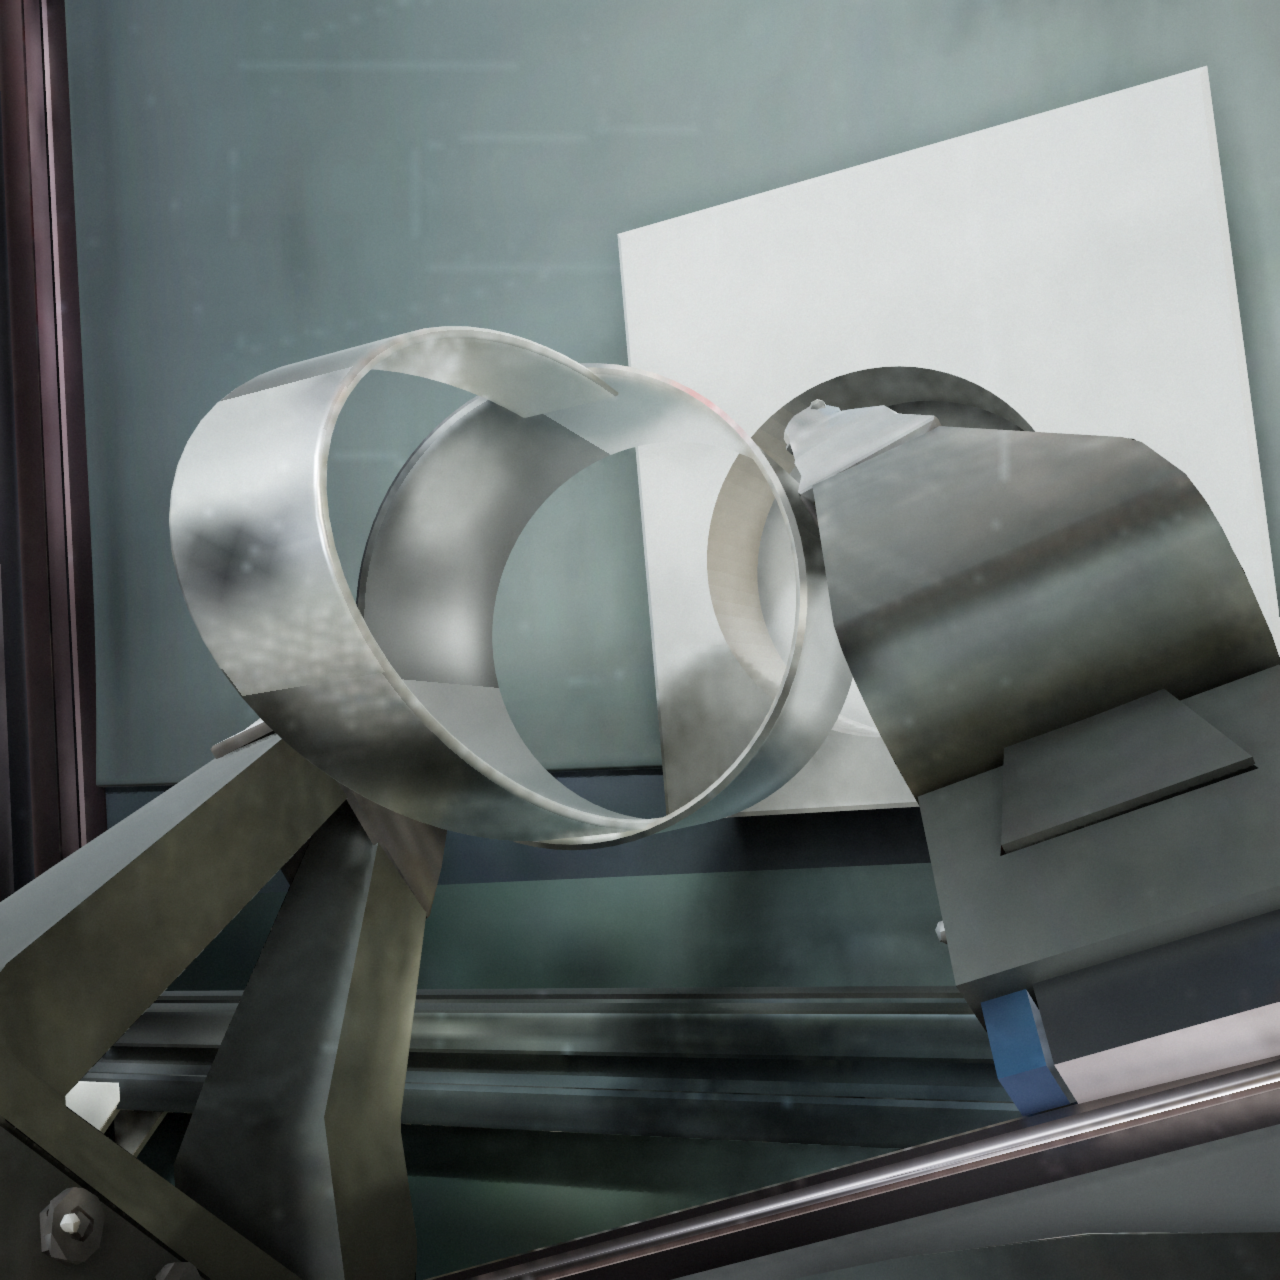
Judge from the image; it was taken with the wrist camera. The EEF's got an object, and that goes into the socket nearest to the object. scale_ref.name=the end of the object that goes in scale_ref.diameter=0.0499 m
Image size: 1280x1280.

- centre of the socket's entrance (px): [878, 551]
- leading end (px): [663, 628]
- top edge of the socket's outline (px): [927, 368]
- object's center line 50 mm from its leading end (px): [482, 581]
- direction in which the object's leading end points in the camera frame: [0.34, 0.08, 0.94]
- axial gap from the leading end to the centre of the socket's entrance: 31.3 mm
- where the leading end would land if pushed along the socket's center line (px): [749, 640]

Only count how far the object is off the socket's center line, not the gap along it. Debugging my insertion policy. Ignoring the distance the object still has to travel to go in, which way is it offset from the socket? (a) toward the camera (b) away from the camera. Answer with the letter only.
b

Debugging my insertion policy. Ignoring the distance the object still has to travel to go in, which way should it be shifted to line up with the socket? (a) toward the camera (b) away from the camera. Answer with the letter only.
a

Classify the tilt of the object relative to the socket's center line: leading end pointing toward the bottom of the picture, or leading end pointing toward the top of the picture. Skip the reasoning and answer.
down

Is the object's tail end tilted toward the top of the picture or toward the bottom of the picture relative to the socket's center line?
up

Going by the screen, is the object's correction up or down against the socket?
The correction is up on the screen.

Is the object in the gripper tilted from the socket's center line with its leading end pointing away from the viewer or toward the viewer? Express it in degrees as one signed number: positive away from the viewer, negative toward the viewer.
5

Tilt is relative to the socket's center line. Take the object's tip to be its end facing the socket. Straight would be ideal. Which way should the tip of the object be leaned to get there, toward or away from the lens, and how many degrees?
Toward the lens, 5°
